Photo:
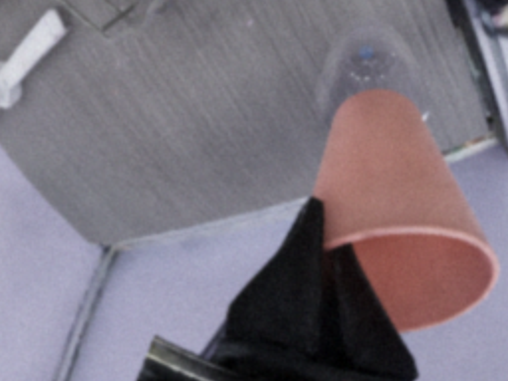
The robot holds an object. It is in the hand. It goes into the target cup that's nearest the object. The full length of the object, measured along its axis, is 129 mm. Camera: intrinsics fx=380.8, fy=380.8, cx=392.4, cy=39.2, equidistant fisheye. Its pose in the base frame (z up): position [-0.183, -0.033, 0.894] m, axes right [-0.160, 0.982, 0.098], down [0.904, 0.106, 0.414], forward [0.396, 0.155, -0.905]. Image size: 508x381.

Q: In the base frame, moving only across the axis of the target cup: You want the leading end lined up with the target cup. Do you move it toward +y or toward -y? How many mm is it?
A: 2.3 mm -y
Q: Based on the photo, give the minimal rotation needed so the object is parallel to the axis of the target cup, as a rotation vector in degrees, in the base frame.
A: [0, 3, 0]
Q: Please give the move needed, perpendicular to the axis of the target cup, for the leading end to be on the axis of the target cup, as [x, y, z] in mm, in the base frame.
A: [-4.8, -2.3, 0.0]
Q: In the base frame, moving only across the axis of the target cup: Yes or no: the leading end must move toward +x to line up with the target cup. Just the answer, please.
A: No
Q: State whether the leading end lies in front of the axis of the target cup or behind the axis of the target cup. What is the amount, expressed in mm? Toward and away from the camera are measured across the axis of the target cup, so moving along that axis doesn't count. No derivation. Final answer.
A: 5.2 mm behind
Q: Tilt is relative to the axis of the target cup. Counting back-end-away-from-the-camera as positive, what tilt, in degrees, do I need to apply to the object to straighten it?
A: 3 degrees
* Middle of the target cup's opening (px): (373, 104)
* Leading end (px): (377, 126)
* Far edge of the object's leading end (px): (380, 160)
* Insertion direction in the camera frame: [-0.10, -0.41, 0.91]
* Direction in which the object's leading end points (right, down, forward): [-0.10, -0.36, 0.93]
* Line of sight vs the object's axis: 34°
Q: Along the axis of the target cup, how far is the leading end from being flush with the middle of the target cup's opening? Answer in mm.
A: Hard to tell from this far: about 17 to 45 mm. A closer look would help.
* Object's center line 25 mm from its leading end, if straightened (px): (379, 150)
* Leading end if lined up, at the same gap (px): (374, 120)
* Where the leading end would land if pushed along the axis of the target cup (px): (375, 109)
